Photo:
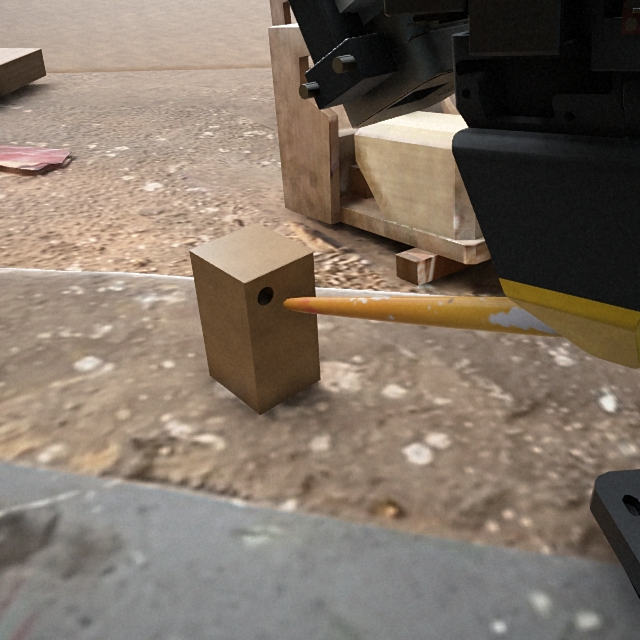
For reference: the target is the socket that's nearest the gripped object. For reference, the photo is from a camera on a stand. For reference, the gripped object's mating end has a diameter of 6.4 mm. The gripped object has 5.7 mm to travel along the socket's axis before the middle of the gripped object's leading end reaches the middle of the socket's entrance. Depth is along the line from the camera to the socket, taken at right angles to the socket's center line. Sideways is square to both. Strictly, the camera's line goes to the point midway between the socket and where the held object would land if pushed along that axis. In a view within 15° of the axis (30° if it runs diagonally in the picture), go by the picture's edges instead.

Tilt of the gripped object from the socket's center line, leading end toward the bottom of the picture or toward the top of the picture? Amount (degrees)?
down, 16 deg
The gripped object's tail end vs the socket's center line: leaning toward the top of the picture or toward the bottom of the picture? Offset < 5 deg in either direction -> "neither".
up
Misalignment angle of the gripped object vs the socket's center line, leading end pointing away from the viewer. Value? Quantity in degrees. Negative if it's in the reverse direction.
14
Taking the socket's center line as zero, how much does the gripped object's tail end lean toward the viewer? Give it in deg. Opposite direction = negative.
14
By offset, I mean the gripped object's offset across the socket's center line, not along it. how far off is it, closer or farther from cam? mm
farther, 7 mm
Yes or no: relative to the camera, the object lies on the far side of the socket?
Yes
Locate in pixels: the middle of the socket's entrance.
[265, 296]
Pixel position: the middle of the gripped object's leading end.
[284, 304]
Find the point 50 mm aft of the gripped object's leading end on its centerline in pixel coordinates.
[365, 308]
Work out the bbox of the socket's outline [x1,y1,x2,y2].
[257, 286, 273, 305]
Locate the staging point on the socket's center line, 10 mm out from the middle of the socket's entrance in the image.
[280, 305]
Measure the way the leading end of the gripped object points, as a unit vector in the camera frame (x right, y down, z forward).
[-0.63, -0.05, 0.78]
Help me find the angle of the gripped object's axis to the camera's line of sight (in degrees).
36 deg
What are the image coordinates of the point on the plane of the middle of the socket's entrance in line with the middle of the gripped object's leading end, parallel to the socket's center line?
[276, 299]
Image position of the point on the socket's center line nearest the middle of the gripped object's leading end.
[274, 301]
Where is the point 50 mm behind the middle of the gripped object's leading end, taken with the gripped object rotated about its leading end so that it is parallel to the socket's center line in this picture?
[368, 353]
